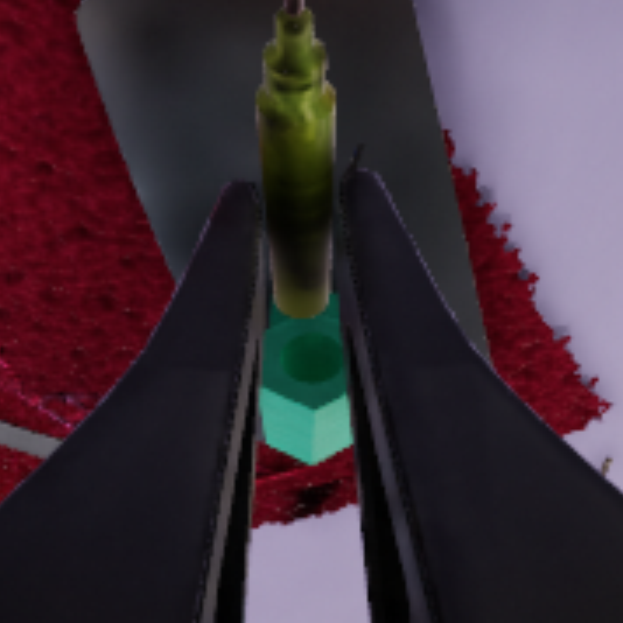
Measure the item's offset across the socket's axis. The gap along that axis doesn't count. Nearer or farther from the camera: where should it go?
nearer

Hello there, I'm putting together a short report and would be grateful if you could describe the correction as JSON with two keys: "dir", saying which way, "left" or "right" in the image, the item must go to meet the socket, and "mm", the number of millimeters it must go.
{"dir": "right", "mm": 1.7}

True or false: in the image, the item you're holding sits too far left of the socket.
True

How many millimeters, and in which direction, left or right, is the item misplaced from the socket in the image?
1.7 mm, left

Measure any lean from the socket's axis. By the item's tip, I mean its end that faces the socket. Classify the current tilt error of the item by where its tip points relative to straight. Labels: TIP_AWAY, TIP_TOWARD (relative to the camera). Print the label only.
TIP_TOWARD

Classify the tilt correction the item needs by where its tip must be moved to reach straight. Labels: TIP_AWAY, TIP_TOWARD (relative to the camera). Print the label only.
TIP_AWAY
